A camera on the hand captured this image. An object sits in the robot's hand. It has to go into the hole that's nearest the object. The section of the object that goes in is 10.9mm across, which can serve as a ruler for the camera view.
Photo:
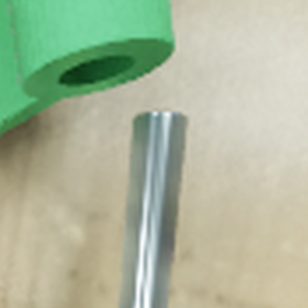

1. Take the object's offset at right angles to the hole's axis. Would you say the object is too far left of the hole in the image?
No

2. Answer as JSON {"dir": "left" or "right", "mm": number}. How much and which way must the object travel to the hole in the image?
{"dir": "left", "mm": 11.0}

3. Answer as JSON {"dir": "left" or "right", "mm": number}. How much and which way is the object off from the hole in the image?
{"dir": "right", "mm": 11.0}

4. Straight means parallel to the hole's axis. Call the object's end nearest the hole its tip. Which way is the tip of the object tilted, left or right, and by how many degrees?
Right, 12 degrees

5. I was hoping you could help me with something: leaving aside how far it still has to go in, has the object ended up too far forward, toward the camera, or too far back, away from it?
back

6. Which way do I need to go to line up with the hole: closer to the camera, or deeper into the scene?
Closer to the camera.
